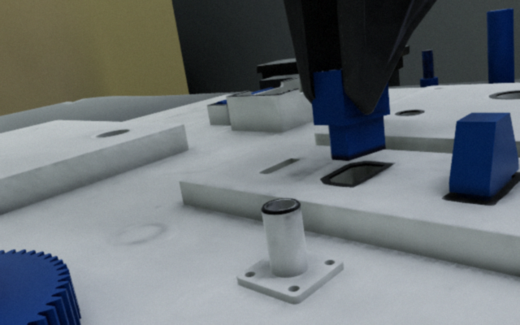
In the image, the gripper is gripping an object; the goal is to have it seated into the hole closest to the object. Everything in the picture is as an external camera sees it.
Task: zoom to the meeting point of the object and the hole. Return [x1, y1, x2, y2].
[290, 80, 420, 210]
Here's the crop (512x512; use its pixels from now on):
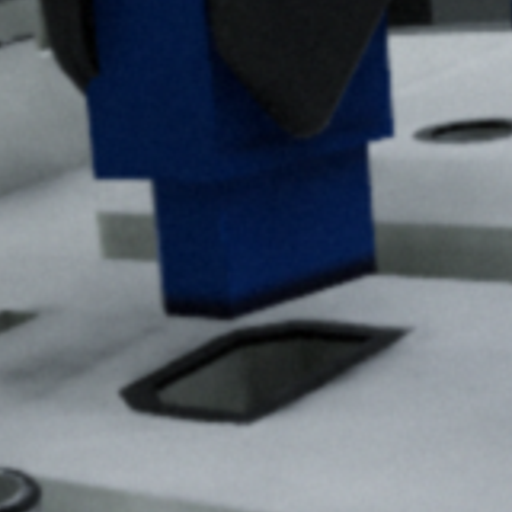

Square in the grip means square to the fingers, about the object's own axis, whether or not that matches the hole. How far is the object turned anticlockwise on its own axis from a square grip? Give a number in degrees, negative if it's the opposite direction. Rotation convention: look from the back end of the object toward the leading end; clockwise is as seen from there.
-8

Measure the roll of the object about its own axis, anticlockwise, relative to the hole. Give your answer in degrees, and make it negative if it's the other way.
-5

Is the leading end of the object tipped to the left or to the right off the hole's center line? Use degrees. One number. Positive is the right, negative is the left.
-1

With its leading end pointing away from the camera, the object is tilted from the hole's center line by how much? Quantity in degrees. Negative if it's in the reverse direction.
-4

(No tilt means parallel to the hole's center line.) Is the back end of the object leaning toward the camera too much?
No

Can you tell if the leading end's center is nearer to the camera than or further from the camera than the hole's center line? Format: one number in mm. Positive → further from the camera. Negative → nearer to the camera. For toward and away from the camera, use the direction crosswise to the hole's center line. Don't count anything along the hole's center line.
1.7

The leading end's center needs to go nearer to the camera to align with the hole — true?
Yes
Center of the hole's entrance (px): (253, 366)
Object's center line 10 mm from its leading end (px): (246, 159)
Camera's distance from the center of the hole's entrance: 14.5 cm
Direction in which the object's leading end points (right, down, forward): [0.12, 0.98, 0.19]
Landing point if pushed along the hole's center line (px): (264, 358)
